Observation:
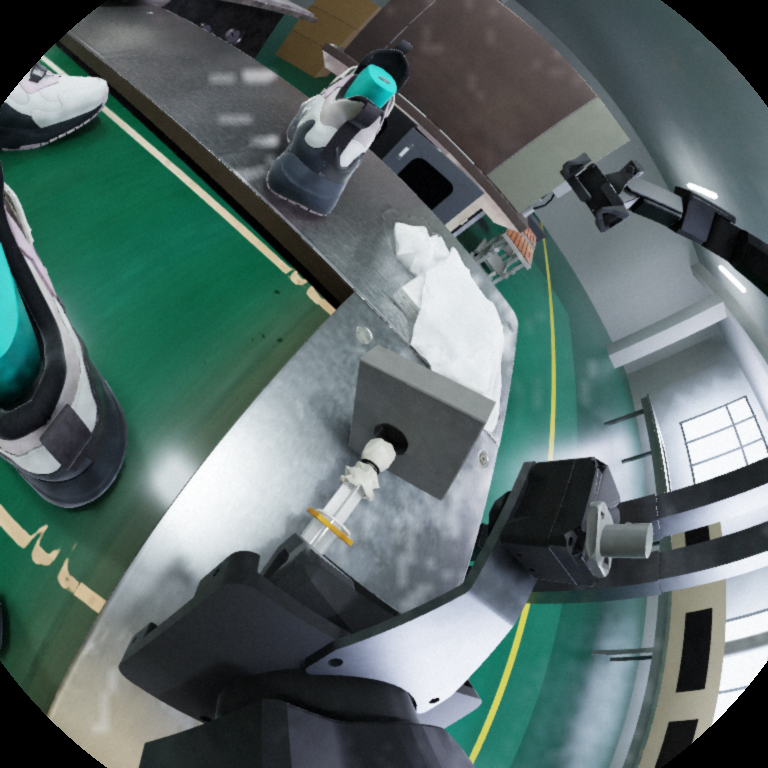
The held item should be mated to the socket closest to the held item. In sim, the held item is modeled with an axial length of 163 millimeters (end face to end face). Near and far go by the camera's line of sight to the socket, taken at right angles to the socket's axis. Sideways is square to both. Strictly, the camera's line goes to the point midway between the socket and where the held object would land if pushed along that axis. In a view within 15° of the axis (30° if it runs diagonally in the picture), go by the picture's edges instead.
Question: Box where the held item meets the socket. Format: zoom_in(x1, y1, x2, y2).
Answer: zoom_in(280, 380, 420, 520)
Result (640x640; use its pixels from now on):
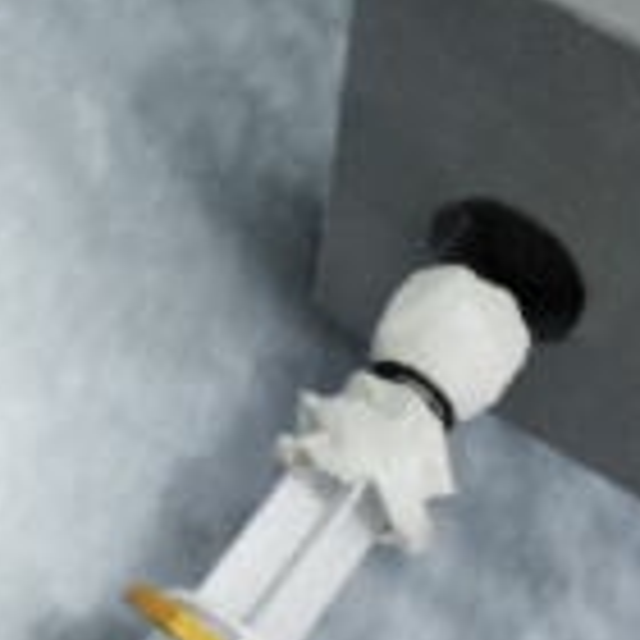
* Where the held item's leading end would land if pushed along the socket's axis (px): (498, 282)
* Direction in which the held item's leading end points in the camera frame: [0.51, -0.61, 0.60]
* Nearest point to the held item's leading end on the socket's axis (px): (494, 286)
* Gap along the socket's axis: 3 mm
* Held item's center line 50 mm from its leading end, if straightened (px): (271, 554)
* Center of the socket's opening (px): (505, 272)
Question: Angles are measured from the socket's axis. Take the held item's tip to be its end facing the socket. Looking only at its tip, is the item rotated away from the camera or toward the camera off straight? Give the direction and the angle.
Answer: Toward the camera, 8°
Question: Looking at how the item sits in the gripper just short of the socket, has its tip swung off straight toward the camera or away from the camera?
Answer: Its tip has swung 8° toward the camera.
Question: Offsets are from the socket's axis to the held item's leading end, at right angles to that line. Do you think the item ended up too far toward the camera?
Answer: No
